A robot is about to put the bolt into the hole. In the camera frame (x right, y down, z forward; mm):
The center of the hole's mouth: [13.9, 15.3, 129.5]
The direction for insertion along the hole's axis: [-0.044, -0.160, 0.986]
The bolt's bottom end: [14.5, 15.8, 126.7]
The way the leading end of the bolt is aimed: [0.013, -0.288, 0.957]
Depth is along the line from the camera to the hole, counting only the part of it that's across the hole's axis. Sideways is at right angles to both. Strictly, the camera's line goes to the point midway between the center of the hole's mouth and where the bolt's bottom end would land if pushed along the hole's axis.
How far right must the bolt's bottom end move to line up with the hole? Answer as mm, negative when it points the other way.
0

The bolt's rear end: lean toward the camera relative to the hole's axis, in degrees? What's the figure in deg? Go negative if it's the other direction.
-5.1

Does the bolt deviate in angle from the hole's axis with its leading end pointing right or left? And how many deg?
Right, 6.5°
